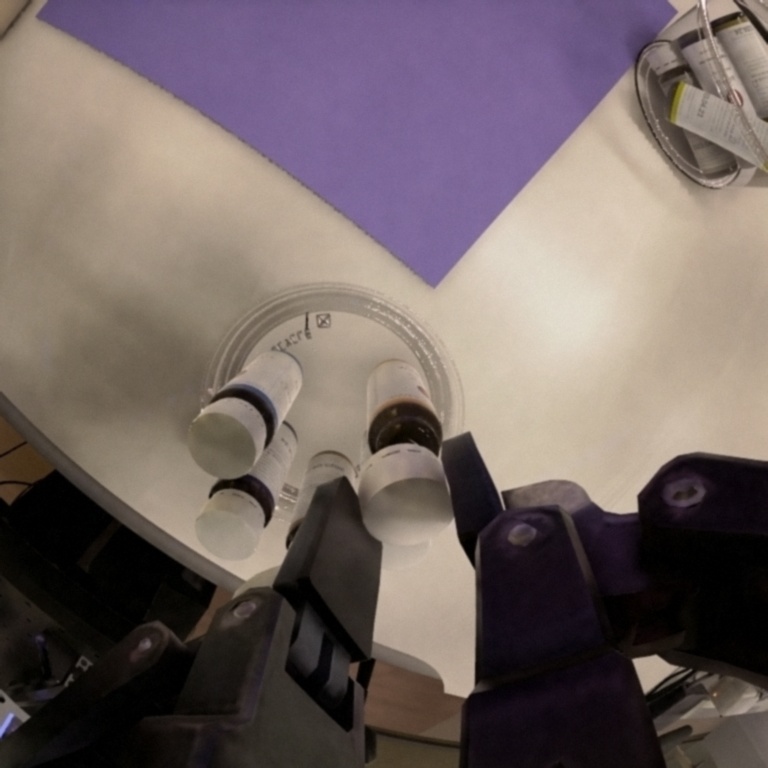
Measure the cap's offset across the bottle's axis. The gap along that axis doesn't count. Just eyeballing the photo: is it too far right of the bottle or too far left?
It's too far left.
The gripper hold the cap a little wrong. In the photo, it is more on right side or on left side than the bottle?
Left side
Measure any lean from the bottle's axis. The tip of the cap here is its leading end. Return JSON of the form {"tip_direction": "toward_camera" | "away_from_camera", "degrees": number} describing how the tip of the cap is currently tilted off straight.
{"tip_direction": "toward_camera", "degrees": 9}
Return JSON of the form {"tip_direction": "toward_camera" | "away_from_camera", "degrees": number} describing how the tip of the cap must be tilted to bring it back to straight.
{"tip_direction": "away_from_camera", "degrees": 9}
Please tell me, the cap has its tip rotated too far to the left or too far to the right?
Too far to the left.
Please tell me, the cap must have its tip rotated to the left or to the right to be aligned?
To the right.
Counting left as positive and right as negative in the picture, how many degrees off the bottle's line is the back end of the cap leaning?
-4°
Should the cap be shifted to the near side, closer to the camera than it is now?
No
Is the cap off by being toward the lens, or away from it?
Toward the lens, 3 mm.
